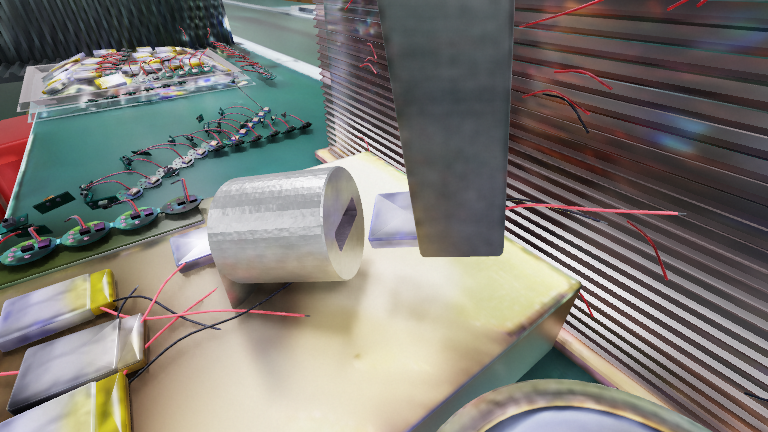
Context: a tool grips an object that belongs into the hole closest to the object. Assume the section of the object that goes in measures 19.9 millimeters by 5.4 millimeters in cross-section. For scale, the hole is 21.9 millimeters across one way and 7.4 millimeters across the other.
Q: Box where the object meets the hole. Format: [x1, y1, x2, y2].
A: [320, 40, 710, 430]
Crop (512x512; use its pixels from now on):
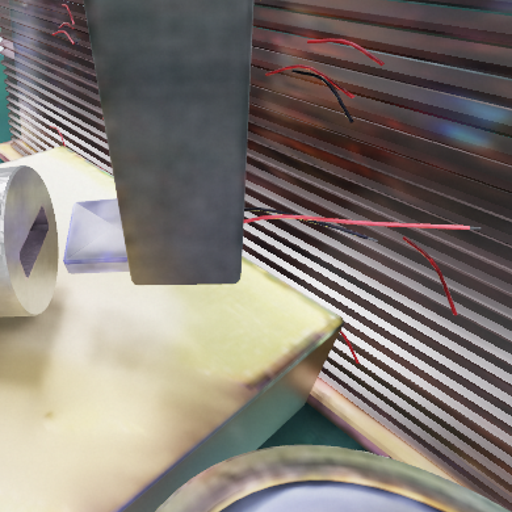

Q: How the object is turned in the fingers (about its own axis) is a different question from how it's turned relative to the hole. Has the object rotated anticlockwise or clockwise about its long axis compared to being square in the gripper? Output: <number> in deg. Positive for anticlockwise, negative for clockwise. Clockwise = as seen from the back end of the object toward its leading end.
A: 15

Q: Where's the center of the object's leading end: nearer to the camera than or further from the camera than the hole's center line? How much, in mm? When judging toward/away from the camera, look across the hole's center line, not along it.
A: Further, 2.7 mm

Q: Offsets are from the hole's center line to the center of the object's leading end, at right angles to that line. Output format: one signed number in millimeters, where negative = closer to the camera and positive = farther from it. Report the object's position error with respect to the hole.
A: 2.7

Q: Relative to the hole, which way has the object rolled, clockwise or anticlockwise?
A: Anticlockwise

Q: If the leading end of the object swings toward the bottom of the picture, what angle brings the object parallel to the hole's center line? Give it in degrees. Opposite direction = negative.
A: 0

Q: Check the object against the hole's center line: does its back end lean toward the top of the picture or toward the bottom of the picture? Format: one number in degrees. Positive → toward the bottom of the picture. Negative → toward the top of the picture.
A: 0

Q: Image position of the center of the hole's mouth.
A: (35, 240)

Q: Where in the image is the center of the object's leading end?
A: (70, 236)

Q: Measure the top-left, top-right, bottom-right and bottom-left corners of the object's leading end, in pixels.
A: (72, 199), (78, 213), (67, 276), (61, 262)

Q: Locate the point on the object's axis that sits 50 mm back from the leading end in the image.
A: (289, 222)

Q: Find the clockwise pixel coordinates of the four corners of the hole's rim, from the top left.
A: (42, 204), (49, 227), (27, 280), (18, 255)

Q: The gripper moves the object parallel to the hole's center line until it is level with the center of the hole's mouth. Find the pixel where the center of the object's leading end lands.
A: (39, 238)

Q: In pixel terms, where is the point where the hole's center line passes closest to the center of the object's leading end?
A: (67, 237)
